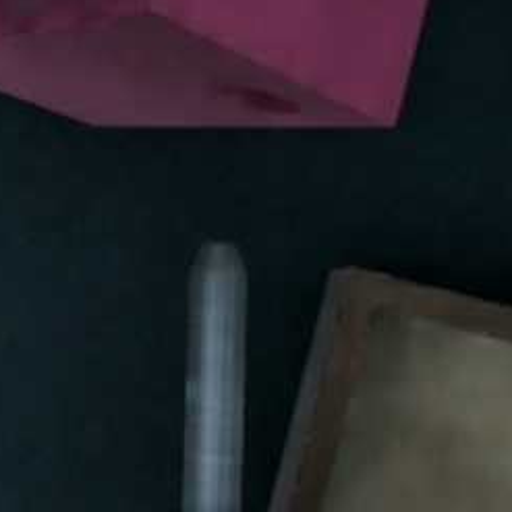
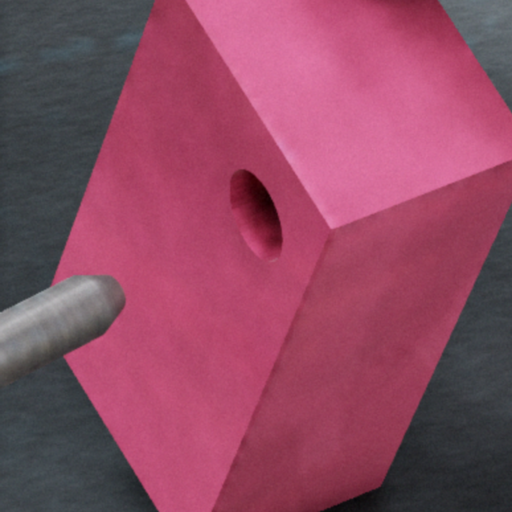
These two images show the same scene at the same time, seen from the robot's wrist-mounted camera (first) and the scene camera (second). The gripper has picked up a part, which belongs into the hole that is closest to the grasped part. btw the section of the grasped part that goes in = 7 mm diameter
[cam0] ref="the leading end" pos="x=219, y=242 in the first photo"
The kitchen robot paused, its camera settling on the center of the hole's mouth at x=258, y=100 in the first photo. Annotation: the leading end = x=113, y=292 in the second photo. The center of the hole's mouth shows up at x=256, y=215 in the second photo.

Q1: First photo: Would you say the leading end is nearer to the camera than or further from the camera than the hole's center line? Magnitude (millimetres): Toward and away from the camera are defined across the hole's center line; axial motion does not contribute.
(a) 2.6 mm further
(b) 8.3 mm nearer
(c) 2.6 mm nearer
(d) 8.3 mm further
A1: a
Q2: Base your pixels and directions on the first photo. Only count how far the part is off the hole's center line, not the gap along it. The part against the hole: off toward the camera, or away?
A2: away
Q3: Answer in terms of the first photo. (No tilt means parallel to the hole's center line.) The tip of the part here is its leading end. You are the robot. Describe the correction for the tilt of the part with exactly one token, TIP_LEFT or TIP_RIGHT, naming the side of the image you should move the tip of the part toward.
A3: TIP_RIGHT
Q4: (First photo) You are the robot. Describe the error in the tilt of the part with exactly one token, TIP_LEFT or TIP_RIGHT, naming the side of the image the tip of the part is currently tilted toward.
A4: TIP_LEFT
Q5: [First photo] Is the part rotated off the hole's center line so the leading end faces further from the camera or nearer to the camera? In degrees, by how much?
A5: Further, 1 degree
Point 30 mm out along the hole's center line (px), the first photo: x=197, y=339
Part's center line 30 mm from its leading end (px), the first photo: x=212, y=485
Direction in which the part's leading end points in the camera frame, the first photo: [0.03, -1.00, 0.03]
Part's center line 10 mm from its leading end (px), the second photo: x=43, y=328
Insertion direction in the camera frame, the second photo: [0.80, -0.33, 0.50]
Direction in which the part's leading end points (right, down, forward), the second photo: [0.66, -0.37, 0.66]
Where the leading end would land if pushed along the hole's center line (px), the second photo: x=257, y=236
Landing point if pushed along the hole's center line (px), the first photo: x=254, y=104
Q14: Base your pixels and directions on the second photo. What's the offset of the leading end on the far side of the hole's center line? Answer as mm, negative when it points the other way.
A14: 1.6
